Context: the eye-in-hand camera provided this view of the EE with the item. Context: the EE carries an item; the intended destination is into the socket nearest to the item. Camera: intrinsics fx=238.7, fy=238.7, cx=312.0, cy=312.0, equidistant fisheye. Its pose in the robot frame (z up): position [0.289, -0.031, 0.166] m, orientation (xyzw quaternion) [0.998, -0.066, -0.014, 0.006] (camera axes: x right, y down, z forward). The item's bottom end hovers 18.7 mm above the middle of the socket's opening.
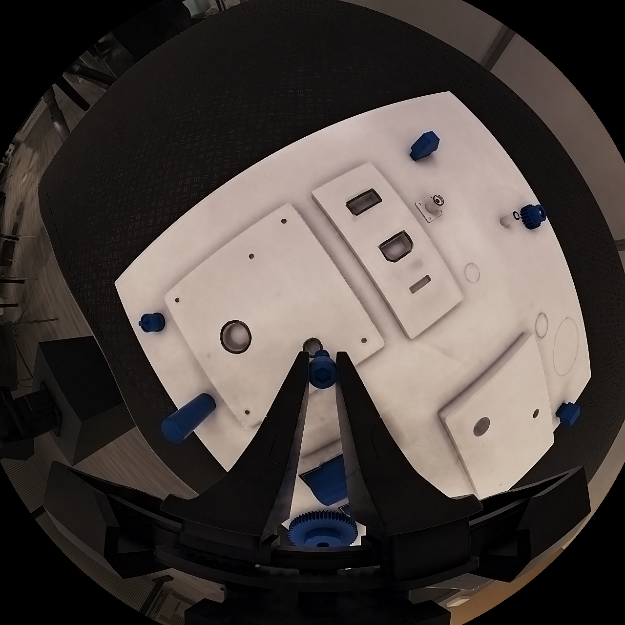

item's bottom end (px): (321, 356)
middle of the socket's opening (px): (312, 348)
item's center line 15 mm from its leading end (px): (322, 365)
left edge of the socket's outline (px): (305, 348)
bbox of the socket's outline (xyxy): [305, 340, 319, 355]
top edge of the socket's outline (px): (312, 340)
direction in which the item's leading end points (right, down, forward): [0.03, -0.11, 0.99]
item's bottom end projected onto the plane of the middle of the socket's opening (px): (321, 350)
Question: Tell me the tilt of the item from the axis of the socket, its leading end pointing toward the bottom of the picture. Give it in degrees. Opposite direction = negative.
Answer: -5
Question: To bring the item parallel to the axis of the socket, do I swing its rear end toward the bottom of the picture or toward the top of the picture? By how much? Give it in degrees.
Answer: up, 5°
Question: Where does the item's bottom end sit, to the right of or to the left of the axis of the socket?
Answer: right
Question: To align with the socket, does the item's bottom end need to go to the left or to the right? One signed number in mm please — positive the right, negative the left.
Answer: -5.4
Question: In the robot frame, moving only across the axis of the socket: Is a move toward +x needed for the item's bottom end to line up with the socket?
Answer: no
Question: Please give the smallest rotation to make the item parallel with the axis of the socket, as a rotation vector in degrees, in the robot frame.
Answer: [-5, 1, 0]
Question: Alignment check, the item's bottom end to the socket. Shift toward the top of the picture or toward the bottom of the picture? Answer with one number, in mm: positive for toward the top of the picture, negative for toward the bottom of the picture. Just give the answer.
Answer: 1.5
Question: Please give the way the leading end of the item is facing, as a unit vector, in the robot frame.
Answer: [0.01, 0.09, -1.00]
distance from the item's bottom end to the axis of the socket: 5.6 mm
